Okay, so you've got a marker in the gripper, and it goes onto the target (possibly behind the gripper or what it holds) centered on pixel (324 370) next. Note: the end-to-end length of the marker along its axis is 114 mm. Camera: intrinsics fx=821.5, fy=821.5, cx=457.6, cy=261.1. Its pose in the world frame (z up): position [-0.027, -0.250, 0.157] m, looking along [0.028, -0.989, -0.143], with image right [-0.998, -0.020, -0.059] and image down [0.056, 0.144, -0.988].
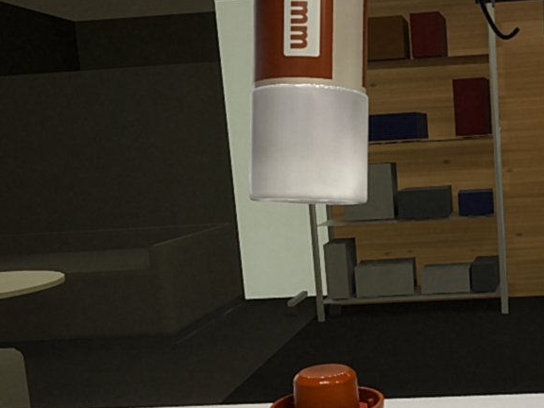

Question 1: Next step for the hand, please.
Tilt the marker's top 5° to the left and 6° nearer to the camera, pivoting on its lower end. Shift the marker 4 mm further from the camera. Then guide it straight on.

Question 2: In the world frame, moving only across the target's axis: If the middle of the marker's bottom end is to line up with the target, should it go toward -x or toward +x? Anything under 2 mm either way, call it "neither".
neither

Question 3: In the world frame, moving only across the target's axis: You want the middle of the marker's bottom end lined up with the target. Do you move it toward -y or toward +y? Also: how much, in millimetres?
-y, 4 mm

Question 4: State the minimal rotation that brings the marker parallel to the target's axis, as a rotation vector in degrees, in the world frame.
[-7, 4, 0]

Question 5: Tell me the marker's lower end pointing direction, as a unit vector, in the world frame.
[0.07, 0.12, -0.99]

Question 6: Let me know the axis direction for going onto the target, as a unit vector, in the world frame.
[0.00, 0.00, -1.00]

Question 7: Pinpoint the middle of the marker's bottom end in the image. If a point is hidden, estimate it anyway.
[308, 201]

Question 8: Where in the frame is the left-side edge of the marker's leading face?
[249, 200]

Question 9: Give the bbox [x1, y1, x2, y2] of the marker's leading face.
[249, 198, 367, 204]

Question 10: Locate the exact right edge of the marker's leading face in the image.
[366, 203]

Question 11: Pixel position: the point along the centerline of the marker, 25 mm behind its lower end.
[310, 40]

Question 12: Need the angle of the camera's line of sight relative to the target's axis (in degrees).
75°

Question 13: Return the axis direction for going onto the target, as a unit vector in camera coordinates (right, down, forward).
[0.06, 0.99, 0.14]

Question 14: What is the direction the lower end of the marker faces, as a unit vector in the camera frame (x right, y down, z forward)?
[-0.02, 1.00, 0.03]

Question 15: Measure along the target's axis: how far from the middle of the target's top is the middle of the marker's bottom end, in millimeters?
28 mm

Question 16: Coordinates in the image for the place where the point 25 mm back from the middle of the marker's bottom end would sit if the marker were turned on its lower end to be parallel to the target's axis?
[294, 36]

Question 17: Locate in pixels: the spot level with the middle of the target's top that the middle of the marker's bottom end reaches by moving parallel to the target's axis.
[323, 377]
